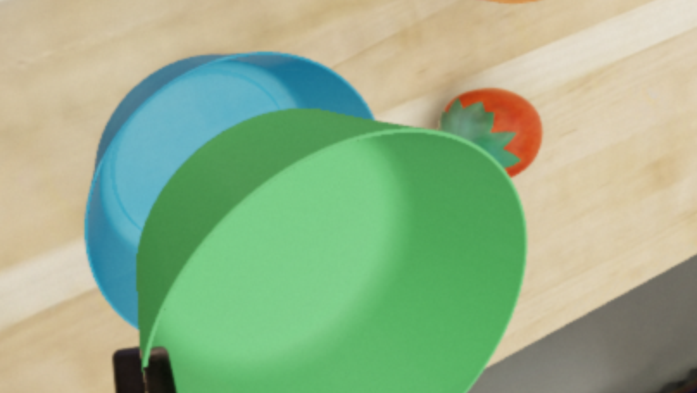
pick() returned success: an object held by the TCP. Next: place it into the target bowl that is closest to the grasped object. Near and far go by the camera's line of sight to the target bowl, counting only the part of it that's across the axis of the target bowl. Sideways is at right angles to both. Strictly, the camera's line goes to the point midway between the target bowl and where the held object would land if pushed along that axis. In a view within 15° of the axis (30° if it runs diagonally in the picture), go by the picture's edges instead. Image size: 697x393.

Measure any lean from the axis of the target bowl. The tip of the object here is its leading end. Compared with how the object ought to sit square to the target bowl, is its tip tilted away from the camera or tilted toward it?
Toward it
